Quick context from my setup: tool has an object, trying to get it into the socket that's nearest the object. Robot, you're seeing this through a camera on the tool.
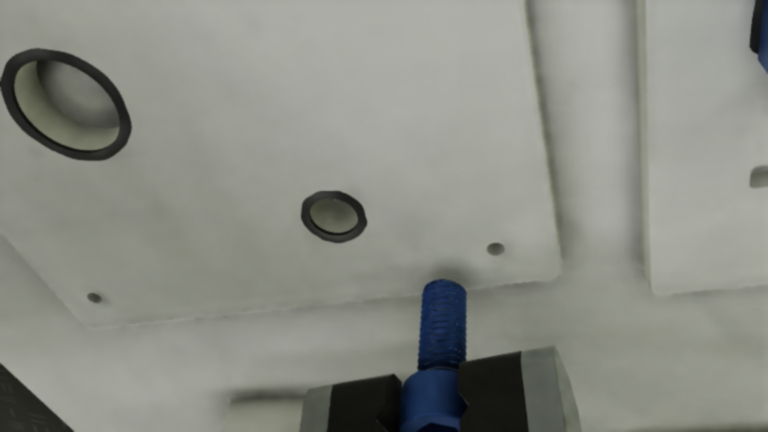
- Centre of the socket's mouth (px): (333, 217)
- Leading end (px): (444, 291)
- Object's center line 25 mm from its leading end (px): (440, 416)
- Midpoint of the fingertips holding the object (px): (439, 376)
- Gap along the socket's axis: 7 mm
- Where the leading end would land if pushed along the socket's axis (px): (445, 265)
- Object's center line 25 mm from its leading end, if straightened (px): (438, 411)
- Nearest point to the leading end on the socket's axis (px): (326, 242)
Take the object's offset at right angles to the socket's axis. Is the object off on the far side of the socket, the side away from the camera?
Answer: Yes
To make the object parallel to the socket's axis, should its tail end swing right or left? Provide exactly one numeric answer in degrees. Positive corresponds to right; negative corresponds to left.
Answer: -1.2
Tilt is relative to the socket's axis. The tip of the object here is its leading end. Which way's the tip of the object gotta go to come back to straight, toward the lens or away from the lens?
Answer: Away
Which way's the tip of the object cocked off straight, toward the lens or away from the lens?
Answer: Toward
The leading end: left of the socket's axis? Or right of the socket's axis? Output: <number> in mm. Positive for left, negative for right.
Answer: -22
